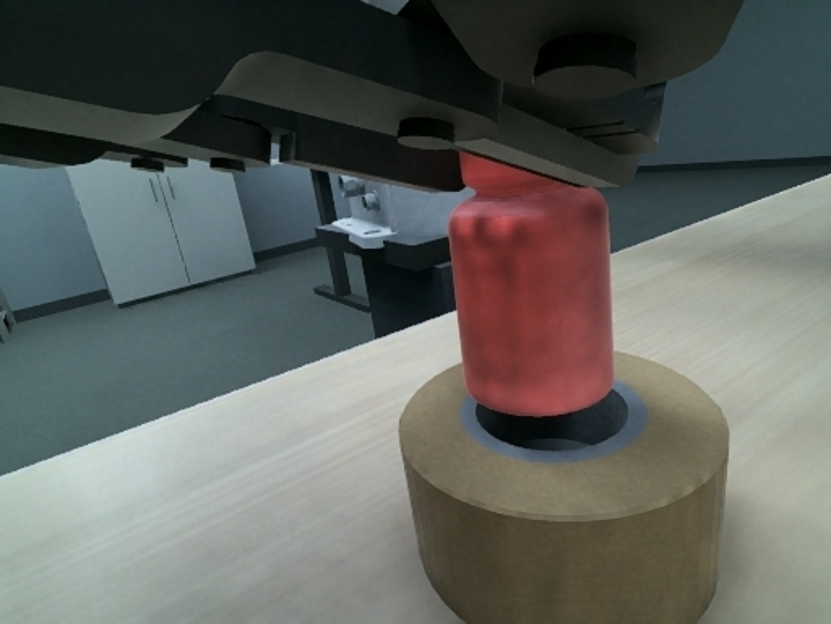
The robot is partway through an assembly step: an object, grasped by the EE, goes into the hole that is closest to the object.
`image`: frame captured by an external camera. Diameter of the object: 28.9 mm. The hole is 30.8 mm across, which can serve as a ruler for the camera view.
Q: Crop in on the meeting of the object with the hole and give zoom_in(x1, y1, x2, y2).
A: zoom_in(310, 50, 750, 490)
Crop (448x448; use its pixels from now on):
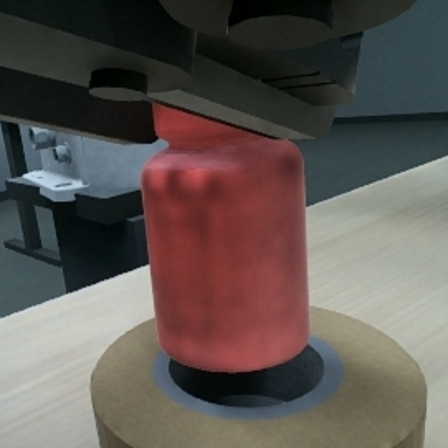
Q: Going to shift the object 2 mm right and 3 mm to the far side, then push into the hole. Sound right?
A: Yes. It's already straight, so go ahead.
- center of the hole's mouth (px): (243, 362)
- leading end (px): (231, 335)
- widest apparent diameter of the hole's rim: 155 px
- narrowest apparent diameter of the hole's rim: 79 px
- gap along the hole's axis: 8 mm
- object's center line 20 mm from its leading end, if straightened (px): (224, 238)
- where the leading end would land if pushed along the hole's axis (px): (233, 370)
